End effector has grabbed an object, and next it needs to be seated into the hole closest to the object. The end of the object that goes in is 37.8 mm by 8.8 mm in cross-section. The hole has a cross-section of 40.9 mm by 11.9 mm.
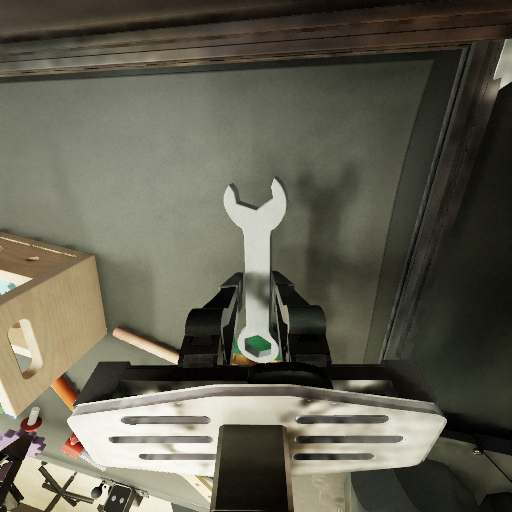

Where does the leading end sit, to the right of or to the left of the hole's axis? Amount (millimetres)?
Right, 4.7 mm
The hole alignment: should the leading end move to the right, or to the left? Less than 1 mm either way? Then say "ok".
Left
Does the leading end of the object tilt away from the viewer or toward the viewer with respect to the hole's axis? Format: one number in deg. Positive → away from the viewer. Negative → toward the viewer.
2
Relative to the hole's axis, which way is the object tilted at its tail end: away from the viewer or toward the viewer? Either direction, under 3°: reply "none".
none
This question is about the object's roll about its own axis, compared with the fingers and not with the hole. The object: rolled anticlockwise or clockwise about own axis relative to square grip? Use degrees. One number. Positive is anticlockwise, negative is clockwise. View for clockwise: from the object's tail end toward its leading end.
-14
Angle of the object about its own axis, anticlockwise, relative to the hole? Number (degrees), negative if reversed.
-1
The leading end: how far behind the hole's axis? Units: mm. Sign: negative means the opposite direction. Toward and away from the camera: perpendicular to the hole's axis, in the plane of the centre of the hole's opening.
-0.8
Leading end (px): (259, 359)
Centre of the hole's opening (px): (254, 362)
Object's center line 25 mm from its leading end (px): (259, 338)
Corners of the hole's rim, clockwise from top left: (235, 354), (277, 360), (274, 370), (231, 363)
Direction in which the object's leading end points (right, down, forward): [0.01, 0.90, 0.44]
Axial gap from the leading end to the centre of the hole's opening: 4.3 mm
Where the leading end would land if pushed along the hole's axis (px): (259, 362)
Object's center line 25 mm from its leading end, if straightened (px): (258, 337)
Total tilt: 2°
